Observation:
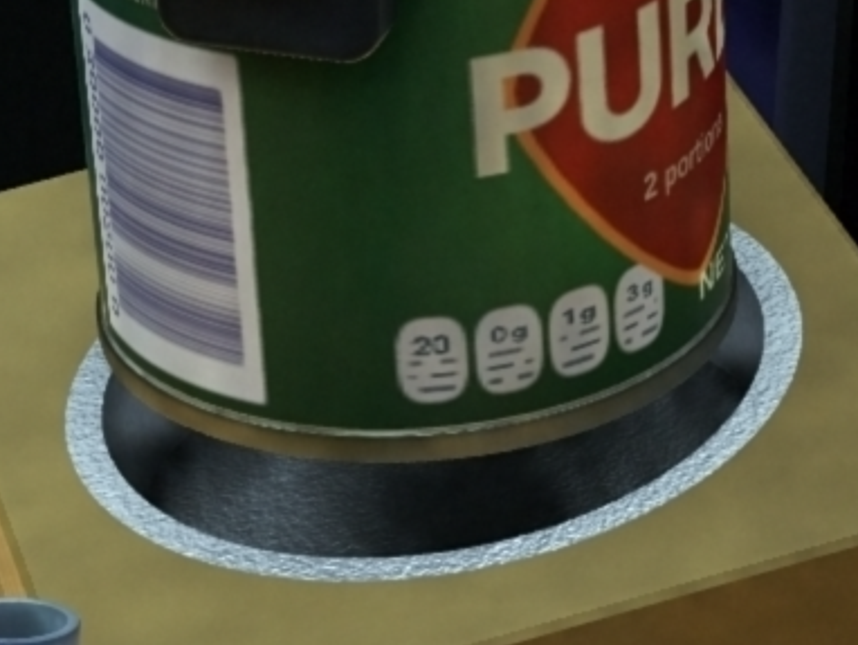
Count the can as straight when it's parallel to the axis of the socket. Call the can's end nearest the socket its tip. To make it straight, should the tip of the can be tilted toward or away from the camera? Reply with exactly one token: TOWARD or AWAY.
AWAY
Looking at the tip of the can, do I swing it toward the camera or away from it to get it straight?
Away
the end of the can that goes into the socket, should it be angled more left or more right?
right
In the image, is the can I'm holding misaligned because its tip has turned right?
No
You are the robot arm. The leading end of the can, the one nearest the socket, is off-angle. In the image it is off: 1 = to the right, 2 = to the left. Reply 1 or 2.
2
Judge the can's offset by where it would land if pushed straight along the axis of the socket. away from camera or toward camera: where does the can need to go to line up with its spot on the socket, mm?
toward camera, 4.4 mm
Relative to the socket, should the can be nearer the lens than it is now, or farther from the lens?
Nearer
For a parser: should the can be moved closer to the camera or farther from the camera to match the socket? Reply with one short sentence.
It should be moved closer to the camera.
